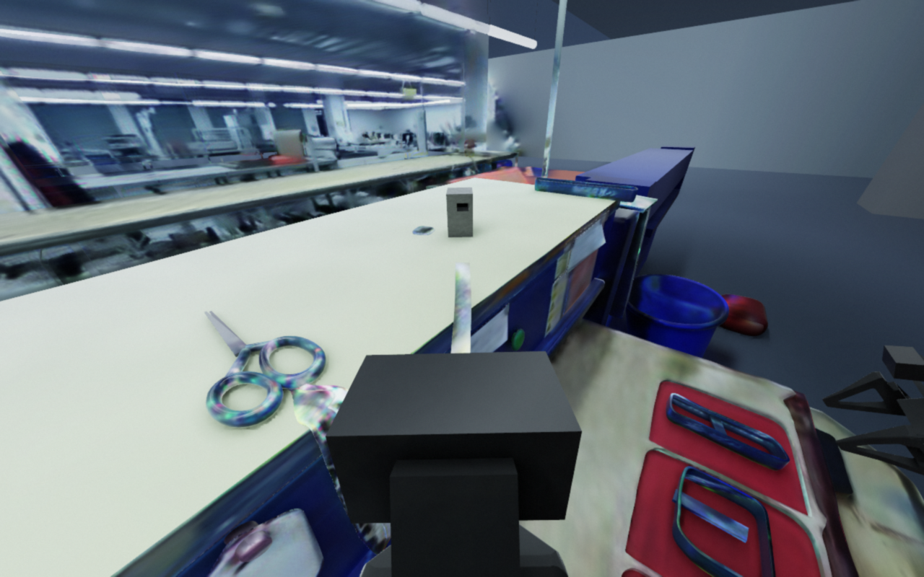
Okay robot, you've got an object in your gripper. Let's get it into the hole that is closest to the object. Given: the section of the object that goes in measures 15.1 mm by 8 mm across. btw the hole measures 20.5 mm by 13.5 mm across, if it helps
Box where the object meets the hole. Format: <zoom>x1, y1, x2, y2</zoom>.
<zoom>410, 190, 530, 310</zoom>
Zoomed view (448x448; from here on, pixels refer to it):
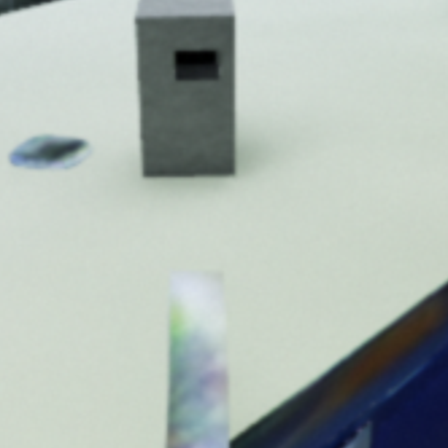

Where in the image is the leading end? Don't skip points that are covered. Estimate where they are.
(195, 281)

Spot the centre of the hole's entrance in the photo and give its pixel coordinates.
(196, 65)

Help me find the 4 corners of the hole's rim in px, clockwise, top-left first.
(173, 51), (218, 50), (219, 79), (174, 80)

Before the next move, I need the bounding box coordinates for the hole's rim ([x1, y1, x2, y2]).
[173, 50, 219, 80]

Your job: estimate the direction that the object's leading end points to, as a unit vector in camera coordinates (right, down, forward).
[-0.01, -0.71, 0.71]

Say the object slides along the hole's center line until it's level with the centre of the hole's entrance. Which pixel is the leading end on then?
(196, 77)

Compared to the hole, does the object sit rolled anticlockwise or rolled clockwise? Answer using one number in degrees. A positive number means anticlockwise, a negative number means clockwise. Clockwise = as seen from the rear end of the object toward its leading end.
-6

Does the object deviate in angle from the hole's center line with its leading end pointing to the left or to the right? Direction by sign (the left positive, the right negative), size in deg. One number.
1

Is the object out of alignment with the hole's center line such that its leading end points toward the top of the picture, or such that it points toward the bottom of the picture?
Up

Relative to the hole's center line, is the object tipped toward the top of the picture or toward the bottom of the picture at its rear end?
Down

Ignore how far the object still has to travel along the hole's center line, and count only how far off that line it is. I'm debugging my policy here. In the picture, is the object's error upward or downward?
Downward

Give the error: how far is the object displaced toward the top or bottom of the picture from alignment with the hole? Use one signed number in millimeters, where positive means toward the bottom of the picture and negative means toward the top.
+5.4 mm
